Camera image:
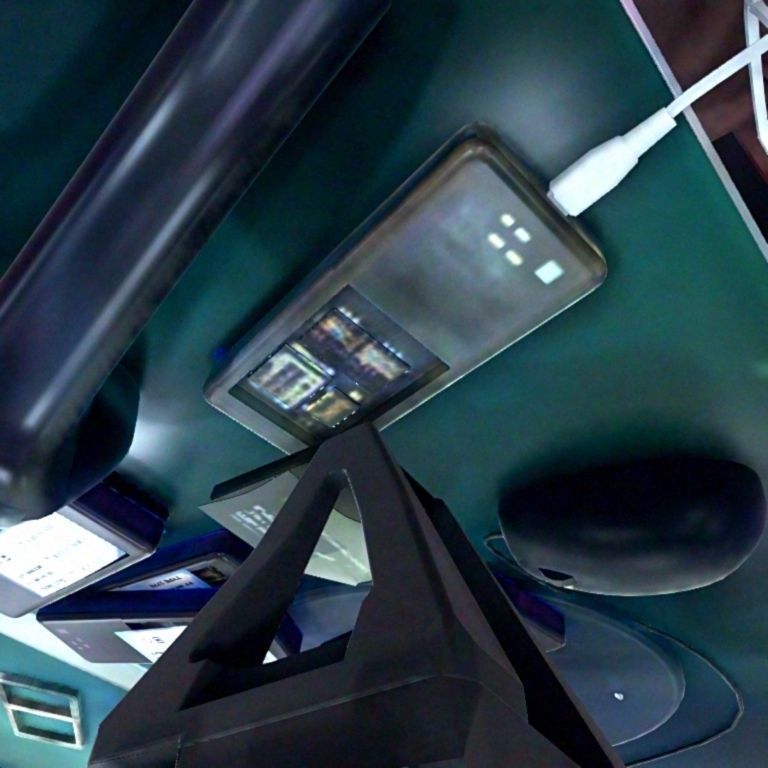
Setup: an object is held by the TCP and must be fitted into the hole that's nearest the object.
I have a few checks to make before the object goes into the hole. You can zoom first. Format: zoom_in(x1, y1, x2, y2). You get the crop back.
zoom_in(120, 240, 500, 620)
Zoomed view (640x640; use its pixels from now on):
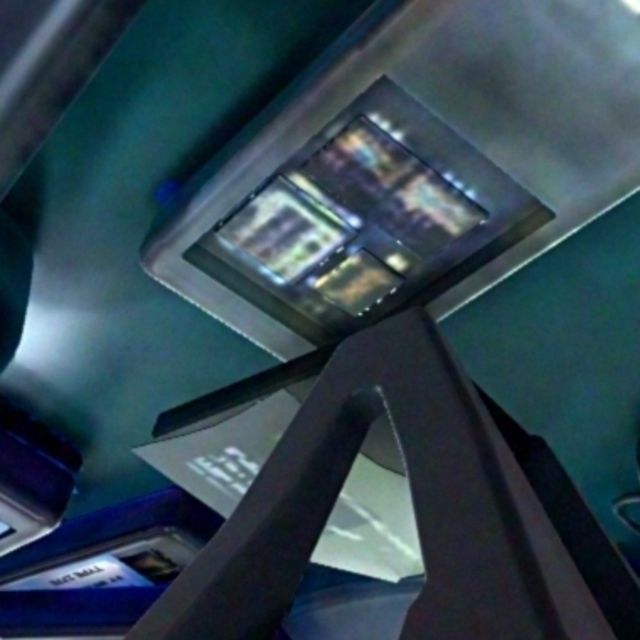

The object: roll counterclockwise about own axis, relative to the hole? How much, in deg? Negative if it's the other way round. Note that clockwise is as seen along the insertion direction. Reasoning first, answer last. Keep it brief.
Across its leading end, its midline runs from (270,364) to (406,476)
Matched to the hole, that would run from (257,371) to (419,471)
So it's rolled about 11° clockwise
Answer: -11

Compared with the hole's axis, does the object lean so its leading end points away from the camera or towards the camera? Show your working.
If it were straight, the object would be seen about 54° from end-on
It's seen about 56° from end-on
Its tail end leans 56 - 54 = 2° away from the camera, so its leading end points towards the camera
Answer: towards

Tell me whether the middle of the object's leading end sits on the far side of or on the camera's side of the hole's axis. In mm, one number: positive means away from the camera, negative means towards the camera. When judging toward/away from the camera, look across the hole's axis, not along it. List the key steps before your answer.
Leading end at (341,423), hole at (359,236)
Gap along the axis ≈ 23.0 mm
Pushed straight in, it lands at (366,319)
Its miss has a component of 78.4 px away from the camera
Scale that way ≈ 4.0 px/mm
Offset = 78.4 / 4.0 = 19.6 mm
Answer: 19.6

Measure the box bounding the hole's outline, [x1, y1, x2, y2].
[177, 71, 560, 363]

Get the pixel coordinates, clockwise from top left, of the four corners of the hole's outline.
(177,256), (383,71), (560,215), (341,363)

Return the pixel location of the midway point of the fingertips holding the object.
(449,392)

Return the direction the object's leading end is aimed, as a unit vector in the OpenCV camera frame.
[0.13, -0.70, 0.70]
